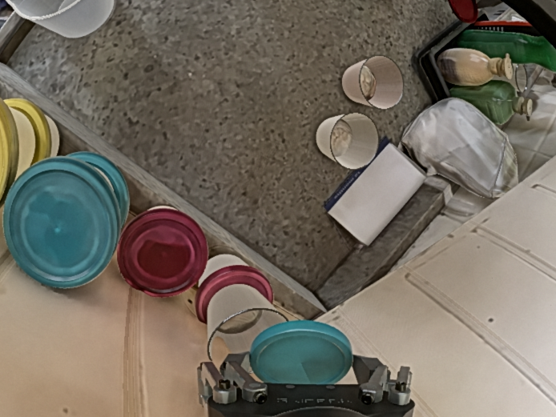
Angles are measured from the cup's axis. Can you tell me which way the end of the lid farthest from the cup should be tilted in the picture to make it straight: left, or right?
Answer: Right
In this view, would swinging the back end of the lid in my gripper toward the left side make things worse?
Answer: Yes
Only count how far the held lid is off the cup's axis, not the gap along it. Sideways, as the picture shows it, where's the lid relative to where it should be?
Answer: Too far right
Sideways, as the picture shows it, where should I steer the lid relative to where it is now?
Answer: Further left
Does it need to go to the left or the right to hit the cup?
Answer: left
